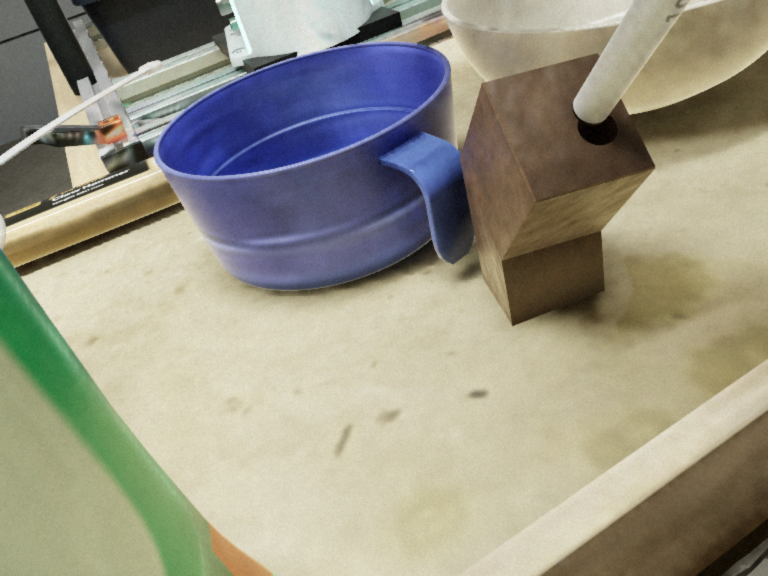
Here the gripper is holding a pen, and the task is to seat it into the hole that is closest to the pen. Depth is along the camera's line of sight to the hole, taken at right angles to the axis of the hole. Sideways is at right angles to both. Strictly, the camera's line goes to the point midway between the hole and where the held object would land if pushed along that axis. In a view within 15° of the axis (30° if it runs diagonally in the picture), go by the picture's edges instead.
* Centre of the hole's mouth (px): (597, 127)
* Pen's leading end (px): (589, 110)
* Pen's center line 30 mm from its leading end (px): (649, 18)
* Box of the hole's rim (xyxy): [577, 110, 617, 145]
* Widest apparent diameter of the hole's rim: 41 px
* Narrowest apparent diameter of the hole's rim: 34 px
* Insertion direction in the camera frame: [-0.04, 0.32, 0.95]
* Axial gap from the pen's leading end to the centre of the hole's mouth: 2.1 mm
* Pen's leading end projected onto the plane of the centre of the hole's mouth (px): (585, 116)
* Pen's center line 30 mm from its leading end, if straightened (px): (645, 13)

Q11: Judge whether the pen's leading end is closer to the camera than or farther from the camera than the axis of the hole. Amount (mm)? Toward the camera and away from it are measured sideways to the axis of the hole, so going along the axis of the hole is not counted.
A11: Farther, 1.3 mm

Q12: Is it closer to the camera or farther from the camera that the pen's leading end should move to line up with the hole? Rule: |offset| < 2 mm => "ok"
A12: ok

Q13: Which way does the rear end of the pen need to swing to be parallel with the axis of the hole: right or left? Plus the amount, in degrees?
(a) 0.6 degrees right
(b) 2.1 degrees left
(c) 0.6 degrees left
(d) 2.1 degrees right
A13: b
